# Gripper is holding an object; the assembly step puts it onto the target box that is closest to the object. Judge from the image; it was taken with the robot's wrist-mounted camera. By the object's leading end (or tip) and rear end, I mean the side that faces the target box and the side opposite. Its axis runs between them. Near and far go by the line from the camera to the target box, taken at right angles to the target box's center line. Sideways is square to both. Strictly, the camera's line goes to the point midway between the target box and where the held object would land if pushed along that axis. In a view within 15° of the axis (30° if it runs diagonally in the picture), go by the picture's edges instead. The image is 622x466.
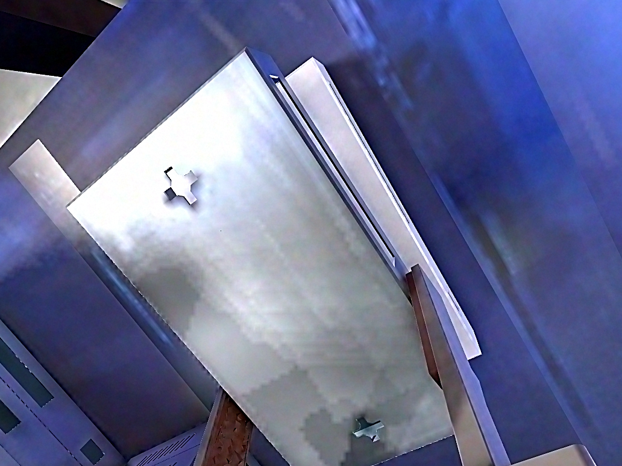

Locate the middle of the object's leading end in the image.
(300, 289)

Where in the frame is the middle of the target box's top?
(324, 265)

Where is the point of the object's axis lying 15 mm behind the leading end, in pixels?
(292, 304)

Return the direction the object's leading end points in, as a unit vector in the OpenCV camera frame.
[0.14, -0.40, 0.90]

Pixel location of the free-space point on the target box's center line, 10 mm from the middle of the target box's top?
(320, 272)

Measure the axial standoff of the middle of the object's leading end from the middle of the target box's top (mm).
26

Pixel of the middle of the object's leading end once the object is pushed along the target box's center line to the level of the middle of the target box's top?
(311, 270)

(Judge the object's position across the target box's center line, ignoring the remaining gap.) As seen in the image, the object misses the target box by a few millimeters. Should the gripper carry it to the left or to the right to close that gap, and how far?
To the right, 4 mm

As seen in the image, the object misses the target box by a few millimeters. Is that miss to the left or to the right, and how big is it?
To the left, 4 mm

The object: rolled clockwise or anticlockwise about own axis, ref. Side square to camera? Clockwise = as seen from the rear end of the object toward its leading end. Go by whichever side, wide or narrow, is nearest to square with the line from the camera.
clockwise

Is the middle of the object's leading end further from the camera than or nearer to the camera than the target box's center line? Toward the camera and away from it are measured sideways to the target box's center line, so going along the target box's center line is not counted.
further

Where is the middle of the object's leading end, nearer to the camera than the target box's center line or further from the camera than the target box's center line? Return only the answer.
further

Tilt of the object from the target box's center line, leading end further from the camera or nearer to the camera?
nearer

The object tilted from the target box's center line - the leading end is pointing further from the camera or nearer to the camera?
nearer

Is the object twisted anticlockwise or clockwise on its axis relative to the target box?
anticlockwise

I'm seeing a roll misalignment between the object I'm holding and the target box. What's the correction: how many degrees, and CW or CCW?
2° CW

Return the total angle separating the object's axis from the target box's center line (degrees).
3
